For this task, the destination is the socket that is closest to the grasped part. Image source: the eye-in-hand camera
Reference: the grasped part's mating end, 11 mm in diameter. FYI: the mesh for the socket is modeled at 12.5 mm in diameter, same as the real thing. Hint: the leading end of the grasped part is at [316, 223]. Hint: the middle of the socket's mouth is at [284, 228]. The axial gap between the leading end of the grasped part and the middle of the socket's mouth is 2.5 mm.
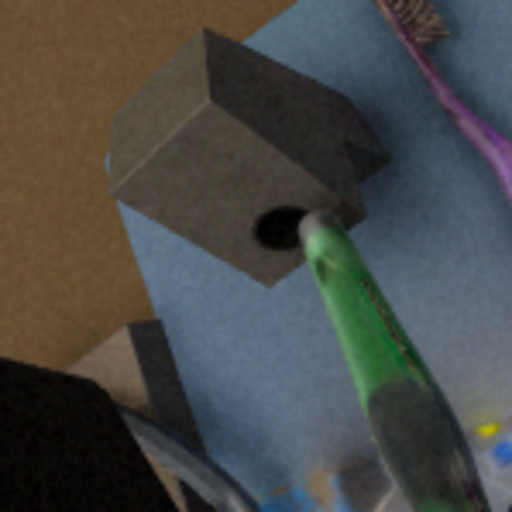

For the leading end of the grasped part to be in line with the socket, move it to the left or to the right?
Left

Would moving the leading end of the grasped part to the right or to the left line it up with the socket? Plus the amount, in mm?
7.4 mm left

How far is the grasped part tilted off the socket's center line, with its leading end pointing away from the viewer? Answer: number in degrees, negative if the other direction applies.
3

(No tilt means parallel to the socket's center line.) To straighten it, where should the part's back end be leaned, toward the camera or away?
It should be leaned away from the camera.

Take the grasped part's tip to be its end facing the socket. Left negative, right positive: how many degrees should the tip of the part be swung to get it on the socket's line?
9°

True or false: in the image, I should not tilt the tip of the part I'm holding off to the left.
True

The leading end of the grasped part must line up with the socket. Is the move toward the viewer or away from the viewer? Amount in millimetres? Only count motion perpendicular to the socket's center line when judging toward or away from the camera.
2.1 mm away
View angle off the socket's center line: 44 degrees
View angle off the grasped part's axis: 43 degrees
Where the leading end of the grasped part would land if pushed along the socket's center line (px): [314, 215]
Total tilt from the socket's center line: 9 degrees
